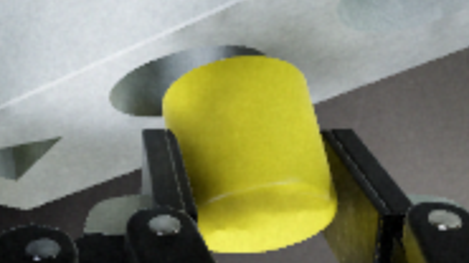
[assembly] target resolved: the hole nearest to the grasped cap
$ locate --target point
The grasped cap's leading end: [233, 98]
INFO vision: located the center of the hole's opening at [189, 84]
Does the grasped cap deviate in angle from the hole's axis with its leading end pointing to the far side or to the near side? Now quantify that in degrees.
far side, 11°

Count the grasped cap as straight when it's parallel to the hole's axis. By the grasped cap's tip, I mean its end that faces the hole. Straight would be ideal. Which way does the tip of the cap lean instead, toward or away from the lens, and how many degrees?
Away from the lens, 11°

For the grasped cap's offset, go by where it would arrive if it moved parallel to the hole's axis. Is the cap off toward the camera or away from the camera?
away from the camera

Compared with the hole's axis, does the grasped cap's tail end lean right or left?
left

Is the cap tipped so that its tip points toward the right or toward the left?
Its tip points toward the right.

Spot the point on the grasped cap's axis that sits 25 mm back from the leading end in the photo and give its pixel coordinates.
[255, 203]

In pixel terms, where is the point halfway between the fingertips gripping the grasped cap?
[242, 167]

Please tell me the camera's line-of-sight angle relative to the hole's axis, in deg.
68°

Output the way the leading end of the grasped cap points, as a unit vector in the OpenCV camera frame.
[-0.07, -0.80, 0.60]

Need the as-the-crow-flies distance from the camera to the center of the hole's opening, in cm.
17.0 cm

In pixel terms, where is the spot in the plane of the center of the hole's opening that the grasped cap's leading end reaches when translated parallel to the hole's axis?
[229, 81]
